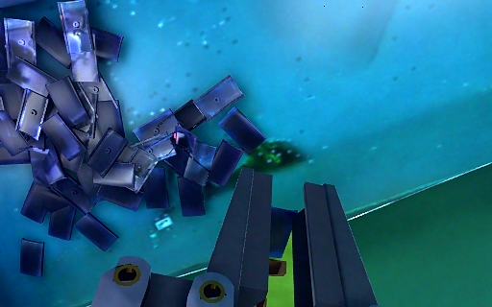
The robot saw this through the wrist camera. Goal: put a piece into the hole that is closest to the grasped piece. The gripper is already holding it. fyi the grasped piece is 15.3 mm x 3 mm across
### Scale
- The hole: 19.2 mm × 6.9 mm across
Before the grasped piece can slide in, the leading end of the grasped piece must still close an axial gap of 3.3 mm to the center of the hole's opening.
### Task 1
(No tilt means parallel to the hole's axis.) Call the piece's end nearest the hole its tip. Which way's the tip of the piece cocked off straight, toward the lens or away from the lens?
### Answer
Toward
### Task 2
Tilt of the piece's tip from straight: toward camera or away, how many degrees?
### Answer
Toward, 12.7°
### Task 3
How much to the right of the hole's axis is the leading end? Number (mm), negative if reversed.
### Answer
0.5
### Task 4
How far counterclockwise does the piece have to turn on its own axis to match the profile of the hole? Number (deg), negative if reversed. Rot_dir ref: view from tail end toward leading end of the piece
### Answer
1.0
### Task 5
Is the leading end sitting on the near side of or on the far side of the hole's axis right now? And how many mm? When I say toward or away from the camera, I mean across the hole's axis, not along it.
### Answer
4.2 mm to the far side
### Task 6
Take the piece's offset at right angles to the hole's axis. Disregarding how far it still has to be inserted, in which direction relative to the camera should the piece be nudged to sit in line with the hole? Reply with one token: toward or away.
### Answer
toward
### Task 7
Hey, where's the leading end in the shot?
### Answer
(265, 254)
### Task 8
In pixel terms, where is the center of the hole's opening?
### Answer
(260, 265)
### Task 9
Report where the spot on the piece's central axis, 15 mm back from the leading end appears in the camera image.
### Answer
(272, 230)
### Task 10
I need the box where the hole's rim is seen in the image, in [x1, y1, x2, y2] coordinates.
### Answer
[239, 256, 281, 274]
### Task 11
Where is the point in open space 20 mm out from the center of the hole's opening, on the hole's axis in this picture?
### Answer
(267, 241)
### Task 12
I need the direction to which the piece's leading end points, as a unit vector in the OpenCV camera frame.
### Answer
[-0.19, 0.84, 0.51]
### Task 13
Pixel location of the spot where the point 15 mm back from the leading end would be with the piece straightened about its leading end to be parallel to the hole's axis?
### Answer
(270, 236)
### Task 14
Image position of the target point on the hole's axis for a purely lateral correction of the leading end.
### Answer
(261, 262)
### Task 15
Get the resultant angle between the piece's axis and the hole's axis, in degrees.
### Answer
12.7
